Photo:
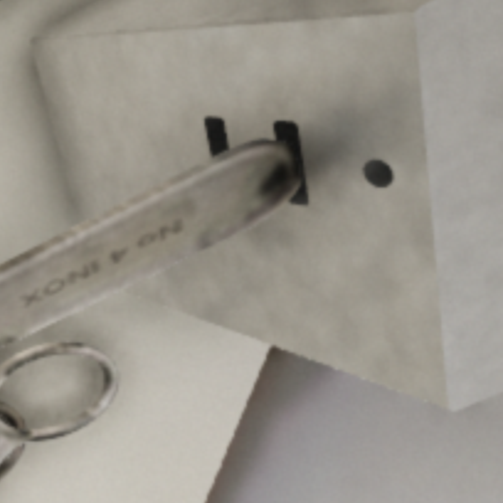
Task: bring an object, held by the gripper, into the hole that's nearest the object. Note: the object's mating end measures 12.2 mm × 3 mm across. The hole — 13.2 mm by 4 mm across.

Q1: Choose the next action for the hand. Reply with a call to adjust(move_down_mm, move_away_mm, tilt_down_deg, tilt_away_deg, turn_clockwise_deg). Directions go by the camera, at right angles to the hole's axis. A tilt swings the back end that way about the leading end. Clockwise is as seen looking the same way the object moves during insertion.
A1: adjust(0.1, 2.3, 0, -4, -1)

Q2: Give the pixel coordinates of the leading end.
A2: (293, 162)

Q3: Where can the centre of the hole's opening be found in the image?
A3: (291, 163)

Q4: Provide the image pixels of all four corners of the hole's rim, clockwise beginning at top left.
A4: (272, 120), (297, 121), (309, 206), (285, 202)

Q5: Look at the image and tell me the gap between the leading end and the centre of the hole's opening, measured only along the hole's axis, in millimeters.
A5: 1 mm

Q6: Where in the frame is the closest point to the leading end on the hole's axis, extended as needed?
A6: (282, 168)

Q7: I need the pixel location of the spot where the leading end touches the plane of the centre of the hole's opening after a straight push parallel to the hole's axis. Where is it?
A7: (302, 157)

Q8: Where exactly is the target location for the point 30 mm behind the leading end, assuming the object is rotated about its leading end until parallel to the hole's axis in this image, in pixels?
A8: (78, 267)
